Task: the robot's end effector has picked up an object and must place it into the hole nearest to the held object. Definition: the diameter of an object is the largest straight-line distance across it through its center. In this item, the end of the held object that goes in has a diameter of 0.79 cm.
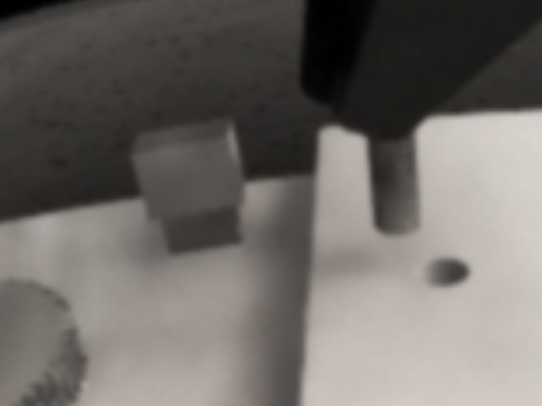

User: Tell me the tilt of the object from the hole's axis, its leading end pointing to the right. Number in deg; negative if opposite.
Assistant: -1.9
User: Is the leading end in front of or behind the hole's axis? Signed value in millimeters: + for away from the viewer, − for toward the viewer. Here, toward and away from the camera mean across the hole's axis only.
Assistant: 3.7
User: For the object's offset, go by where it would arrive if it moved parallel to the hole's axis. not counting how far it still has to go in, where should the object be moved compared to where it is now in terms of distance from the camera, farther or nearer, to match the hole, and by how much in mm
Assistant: nearer, 3.7 mm
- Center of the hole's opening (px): (442, 271)
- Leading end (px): (397, 225)
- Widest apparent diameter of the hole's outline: 52 px
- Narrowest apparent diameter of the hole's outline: 27 px
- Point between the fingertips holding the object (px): (354, 123)
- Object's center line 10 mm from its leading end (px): (393, 171)
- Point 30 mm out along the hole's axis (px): (428, 103)
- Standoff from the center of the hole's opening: 7.4 mm
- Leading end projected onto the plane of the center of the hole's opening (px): (401, 263)
